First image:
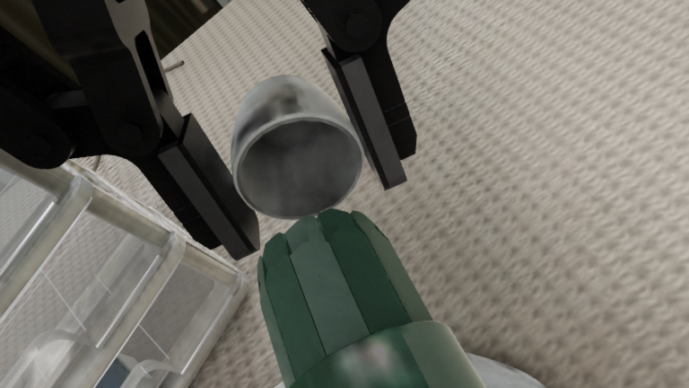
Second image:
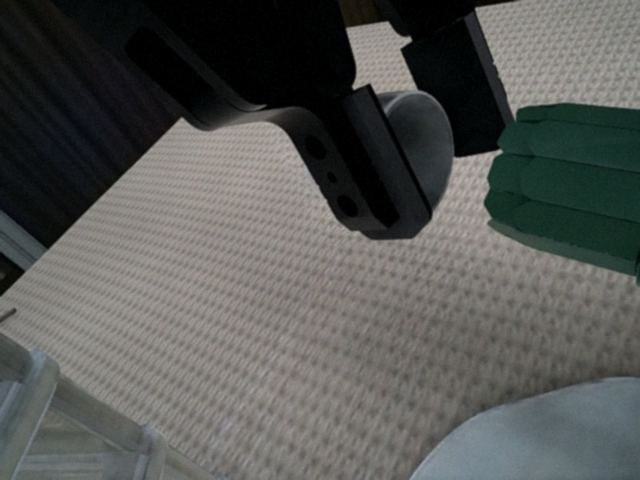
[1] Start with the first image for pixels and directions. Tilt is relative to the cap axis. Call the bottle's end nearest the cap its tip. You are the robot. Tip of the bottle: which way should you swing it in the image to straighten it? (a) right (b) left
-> a
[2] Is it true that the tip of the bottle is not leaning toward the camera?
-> No
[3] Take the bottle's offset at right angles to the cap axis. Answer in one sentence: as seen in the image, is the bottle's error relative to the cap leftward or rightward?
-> Its error is leftward.
